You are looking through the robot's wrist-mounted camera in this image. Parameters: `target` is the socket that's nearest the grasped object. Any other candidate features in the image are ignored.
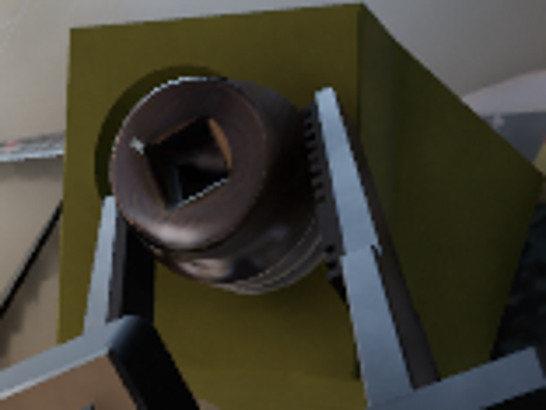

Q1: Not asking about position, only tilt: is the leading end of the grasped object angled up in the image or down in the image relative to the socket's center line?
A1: Down
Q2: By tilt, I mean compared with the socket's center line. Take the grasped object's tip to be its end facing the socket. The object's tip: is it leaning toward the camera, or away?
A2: toward
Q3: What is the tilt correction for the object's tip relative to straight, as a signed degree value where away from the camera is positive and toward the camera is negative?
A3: +3°
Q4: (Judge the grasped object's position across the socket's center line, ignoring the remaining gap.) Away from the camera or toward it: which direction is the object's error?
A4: Toward the camera.
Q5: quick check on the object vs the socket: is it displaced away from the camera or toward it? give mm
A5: toward the camera, 22.5 mm
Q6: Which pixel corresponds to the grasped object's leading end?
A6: (255, 198)
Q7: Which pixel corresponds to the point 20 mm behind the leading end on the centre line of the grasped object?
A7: (222, 181)
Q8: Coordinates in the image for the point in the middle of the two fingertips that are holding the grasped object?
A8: (227, 167)
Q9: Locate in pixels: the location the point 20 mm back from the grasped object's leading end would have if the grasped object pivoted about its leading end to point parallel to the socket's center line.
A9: (223, 189)
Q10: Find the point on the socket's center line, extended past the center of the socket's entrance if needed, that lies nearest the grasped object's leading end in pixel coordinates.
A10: (173, 157)
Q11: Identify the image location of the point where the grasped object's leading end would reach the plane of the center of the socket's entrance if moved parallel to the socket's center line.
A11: (259, 199)
